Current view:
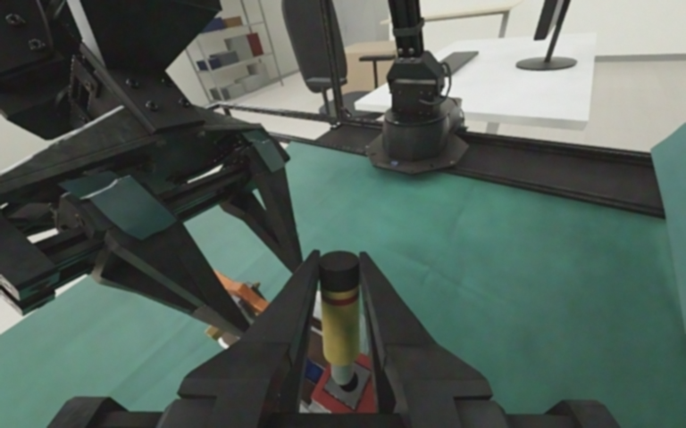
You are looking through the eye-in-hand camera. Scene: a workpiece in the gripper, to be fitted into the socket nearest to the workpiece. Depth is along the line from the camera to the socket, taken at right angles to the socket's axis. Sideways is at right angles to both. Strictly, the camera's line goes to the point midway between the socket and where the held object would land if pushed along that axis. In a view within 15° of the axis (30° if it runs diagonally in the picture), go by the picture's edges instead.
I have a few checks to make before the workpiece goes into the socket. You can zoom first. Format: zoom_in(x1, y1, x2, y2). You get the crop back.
zoom_in(270, 258, 440, 428)
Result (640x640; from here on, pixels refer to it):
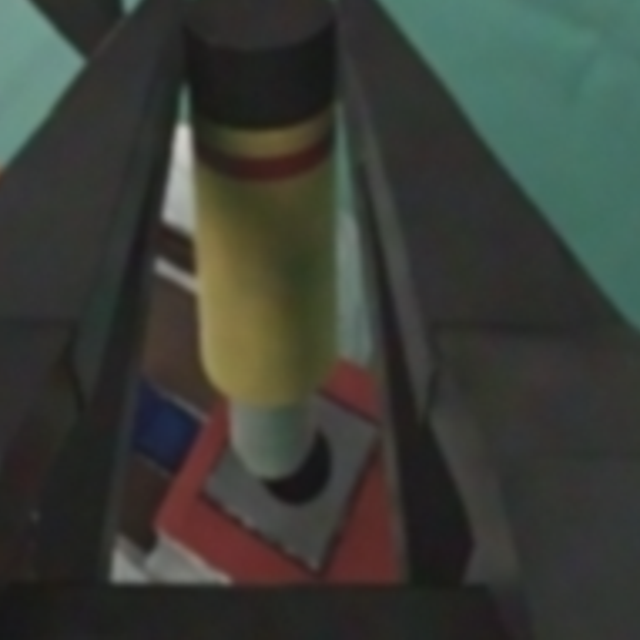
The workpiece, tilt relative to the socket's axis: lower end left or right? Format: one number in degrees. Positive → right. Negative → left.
-15
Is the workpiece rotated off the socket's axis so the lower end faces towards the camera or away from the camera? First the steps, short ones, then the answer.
Lower end at (273, 445)
50 mm back along its center line: (265, 200)
If it were straight, that would be at (220, 320)
The difference has a component of 100.7 px away from the camera
At about 6.63 px/mm, that's 100.7 / 6.63 = 15.2 mm
Its top leans asin(15.2 / 50) = 18° that way, so its lower end points towards the camera
=> Towards
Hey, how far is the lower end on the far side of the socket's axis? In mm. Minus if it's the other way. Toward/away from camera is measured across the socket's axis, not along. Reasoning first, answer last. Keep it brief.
Lower end at (273, 445), socket at (295, 461)
Gap along the axis ≈ 32.8 mm
Pushed straight in, it lands at (297, 503)
Its miss has a component of 37.9 px towards the camera
Scale that way ≈ 5.82 px/mm
Offset = 37.9 / 5.82 = 6.5 mm
=> -6.5
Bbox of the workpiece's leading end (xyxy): [236, 412, 311, 481]
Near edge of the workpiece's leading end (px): (289, 478)
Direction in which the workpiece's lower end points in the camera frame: [0.02, 0.95, 0.31]
